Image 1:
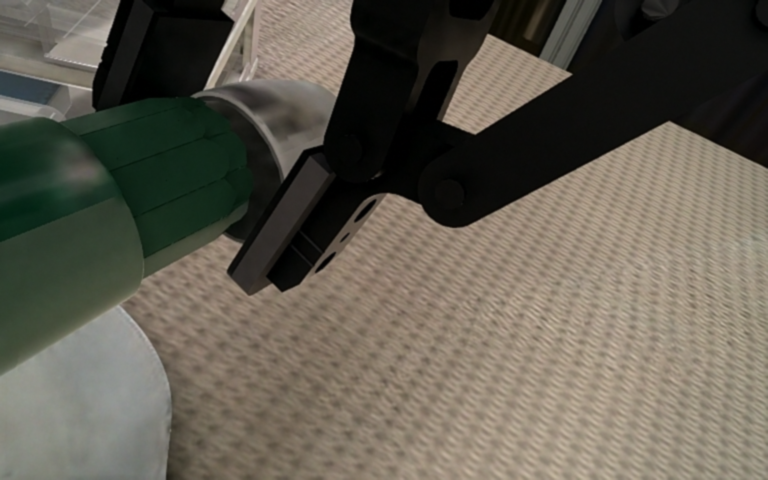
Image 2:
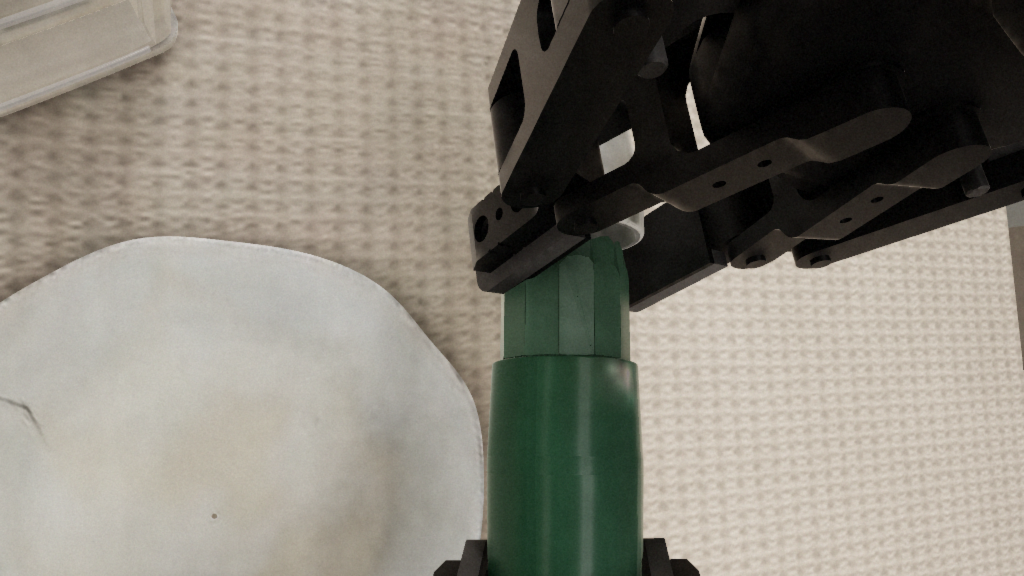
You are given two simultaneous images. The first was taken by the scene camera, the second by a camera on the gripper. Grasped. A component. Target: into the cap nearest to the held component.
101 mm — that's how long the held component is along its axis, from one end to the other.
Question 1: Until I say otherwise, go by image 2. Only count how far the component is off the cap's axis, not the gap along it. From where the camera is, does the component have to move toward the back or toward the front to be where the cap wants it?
back
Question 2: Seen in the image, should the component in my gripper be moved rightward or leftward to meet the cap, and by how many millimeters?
Rightward, 1.9 mm
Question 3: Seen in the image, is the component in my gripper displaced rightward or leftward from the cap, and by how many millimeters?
Leftward, 1.9 mm
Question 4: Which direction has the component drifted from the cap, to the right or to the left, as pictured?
It has drifted to the left.
